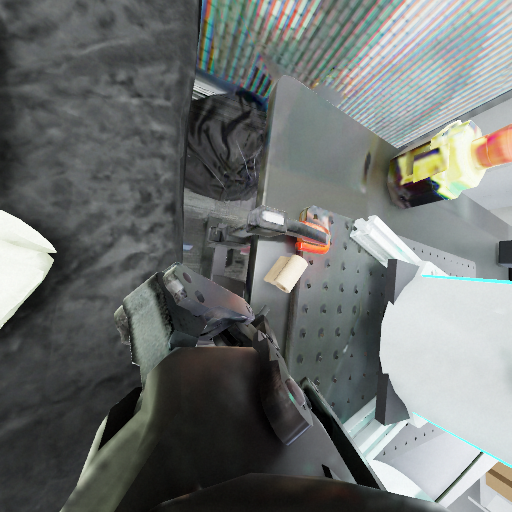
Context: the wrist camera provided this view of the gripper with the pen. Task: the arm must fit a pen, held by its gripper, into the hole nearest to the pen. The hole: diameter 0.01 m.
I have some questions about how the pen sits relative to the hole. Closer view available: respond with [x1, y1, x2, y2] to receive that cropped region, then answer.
[220, 270, 320, 370]
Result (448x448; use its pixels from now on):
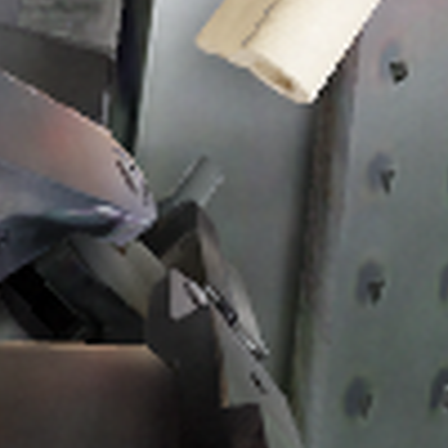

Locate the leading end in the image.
(211, 165)

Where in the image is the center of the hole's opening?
(273, 75)

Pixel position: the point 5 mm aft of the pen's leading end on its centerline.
(197, 185)

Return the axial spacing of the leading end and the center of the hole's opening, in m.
0.022 m

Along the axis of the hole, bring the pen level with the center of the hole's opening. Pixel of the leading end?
(274, 76)

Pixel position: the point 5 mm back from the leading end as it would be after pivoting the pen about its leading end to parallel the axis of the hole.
(197, 186)

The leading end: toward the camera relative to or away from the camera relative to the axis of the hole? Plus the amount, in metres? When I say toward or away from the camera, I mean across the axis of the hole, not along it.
Hard to tell from this view: somewhere between 0.009 m toward and 0.006 m away. A closer look or another angle would help.

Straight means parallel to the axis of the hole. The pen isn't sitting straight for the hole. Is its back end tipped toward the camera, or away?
Toward

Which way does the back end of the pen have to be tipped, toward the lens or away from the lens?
Away from the lens
